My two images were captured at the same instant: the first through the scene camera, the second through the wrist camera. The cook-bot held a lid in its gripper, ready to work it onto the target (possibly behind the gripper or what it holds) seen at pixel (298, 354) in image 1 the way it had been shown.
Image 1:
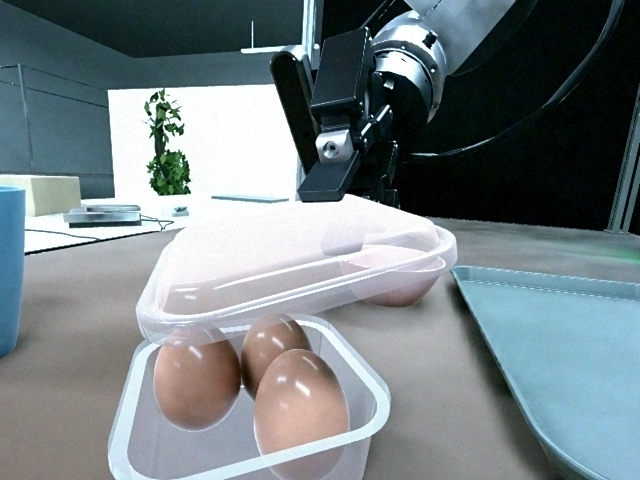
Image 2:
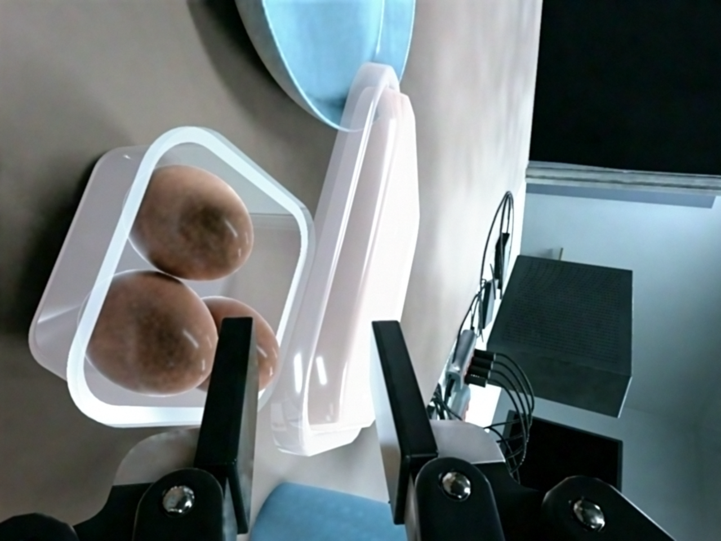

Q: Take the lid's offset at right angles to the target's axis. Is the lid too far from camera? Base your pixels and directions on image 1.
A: Yes
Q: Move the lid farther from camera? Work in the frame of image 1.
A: No
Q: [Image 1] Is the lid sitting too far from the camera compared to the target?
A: Yes
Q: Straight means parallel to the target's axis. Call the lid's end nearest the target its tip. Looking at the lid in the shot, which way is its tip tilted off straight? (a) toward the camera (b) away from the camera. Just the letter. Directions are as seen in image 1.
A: b
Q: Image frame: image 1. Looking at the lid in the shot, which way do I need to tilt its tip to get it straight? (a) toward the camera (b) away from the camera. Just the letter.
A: a
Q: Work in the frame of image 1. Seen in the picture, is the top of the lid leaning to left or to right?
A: left
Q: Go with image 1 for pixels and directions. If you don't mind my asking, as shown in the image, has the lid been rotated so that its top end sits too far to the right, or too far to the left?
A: Its top end sits 11° too far to the left.
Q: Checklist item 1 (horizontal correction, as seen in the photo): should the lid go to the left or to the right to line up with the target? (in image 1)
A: Right
